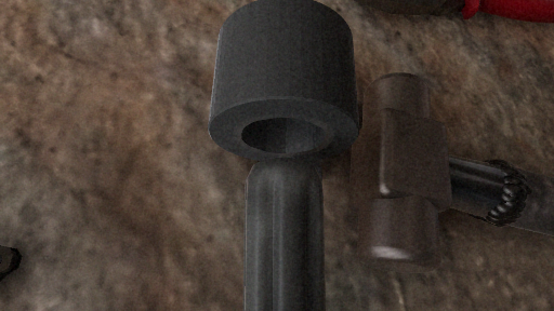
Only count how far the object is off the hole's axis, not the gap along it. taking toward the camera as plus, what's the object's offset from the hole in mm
+2.6 mm
